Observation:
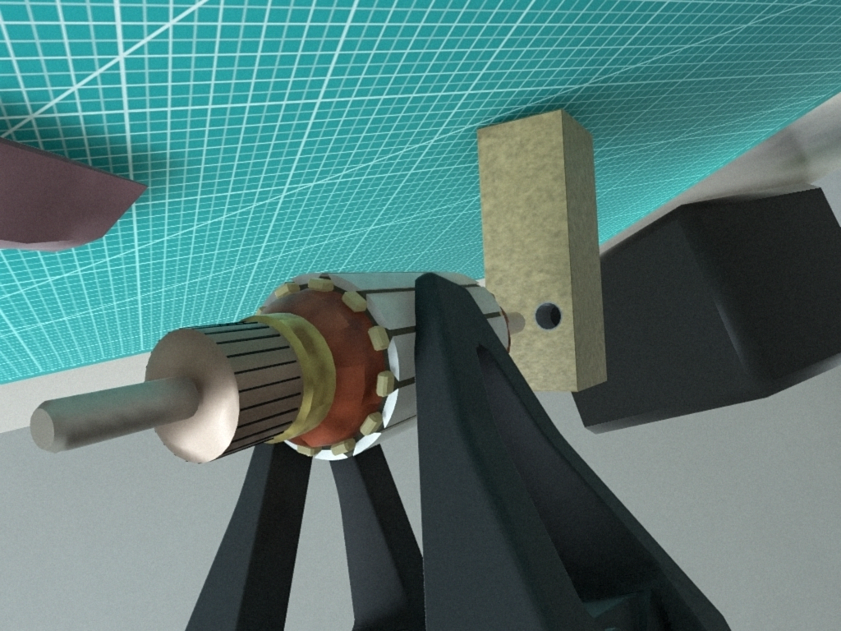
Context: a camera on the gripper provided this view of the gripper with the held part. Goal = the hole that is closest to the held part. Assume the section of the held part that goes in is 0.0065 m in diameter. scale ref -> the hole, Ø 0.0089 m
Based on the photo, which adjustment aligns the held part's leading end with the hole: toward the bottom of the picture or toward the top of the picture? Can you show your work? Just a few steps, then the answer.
Leading end at (516, 322), hole at (548, 316)
Gap along the axis ≈ 23.2 mm
Pushed straight in, it lands at (542, 321)
Its miss has a component of 4.8 px toward the bottom of the picture
Scale that way ≈ 2.96 px/mm
Offset = 4.8 / 2.96 = 1.6 mm
Final answer: Up

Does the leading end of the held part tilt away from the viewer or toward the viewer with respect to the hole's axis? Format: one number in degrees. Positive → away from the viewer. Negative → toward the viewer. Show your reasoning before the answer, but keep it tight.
If it were straight, the held part would be seen about 23° from end-on
It's seen about 20° from end-on
Its back end leans 23 - 20 = 3° toward the viewer, so its leading end points away from the viewer
Final answer: 3

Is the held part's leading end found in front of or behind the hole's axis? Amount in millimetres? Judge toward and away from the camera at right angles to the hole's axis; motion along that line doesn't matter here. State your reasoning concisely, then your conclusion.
Leading end at (516, 322), hole at (548, 316)
Gap along the axis ≈ 23.2 mm
Pushed straight in, it lands at (542, 321)
Its miss has a component of 5.8 px away from the viewer
Scale that way ≈ 2.84 px/mm
Offset = 5.8 / 2.84 = 2.0 mm
Final answer: 2.0 mm behind

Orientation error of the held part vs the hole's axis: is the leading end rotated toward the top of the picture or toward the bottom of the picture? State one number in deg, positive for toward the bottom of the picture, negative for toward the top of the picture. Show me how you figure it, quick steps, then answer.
Leading end at (516, 322)
50 mm back along its center line: (443, 338)
If it were straight, that would be at (434, 325)
The difference has a component of 13.1 px toward the bottom of the picture
At about 4.24 px/mm, that's 13.1 / 4.24 = 3.1 mm
Its back end leans asin(3.1 / 50) = 4° that way, so its leading end points toward the top of the picture
Final answer: -4
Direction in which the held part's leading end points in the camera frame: [0.48, -0.07, 0.88]
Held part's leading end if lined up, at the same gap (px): (522, 316)
